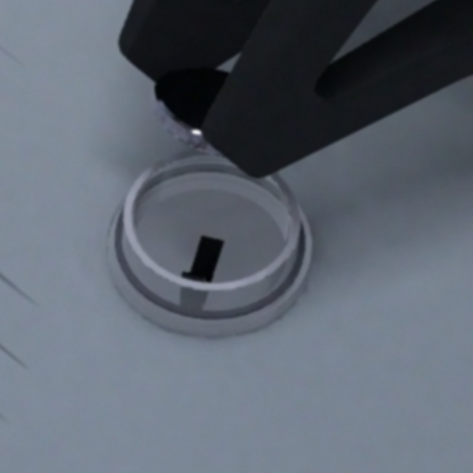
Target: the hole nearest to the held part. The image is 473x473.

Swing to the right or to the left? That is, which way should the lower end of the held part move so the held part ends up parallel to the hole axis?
right

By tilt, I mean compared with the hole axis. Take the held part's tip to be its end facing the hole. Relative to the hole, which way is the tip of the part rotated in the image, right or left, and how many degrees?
Left, 12.7 degrees

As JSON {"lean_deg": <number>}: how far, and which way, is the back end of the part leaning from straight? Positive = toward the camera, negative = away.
{"lean_deg": -22.0}

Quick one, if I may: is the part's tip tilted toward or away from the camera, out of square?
Toward

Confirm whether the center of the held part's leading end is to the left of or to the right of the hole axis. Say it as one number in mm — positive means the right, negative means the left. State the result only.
-0.2
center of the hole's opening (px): (211, 218)
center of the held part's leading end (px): (217, 123)
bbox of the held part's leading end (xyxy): [148, 84, 285, 164]
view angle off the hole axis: 37.0°
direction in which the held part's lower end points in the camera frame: [-0.28, 0.80, 0.52]
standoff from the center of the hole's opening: 21.8 mm
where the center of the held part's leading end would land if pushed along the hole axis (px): (210, 217)
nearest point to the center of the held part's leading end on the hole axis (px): (218, 124)
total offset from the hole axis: 0.2 mm
